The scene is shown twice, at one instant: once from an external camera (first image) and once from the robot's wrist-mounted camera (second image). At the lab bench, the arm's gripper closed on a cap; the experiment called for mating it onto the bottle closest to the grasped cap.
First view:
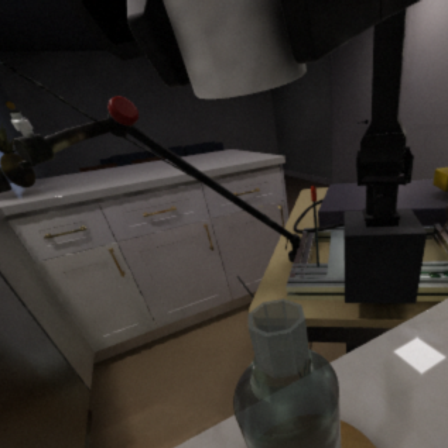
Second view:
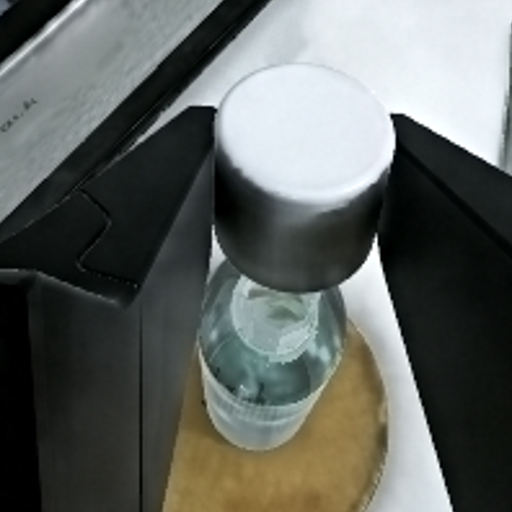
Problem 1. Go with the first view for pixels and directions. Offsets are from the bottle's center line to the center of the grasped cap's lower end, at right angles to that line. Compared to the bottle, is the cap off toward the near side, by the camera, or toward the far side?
Toward the far side, 3.7 mm.

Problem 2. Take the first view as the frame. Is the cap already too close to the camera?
No

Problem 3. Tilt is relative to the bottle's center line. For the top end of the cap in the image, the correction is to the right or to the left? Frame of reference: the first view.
right

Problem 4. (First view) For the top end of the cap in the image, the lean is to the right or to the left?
left

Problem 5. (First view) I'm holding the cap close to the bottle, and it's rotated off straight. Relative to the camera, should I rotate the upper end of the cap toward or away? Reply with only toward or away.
away

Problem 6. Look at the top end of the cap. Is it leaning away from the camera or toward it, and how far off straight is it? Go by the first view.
Toward the camera, 13 degrees

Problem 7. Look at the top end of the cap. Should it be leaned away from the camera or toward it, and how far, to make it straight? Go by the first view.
Away from the camera, 13 degrees

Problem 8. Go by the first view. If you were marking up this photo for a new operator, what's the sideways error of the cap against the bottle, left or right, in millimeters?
Right, 3.1 mm
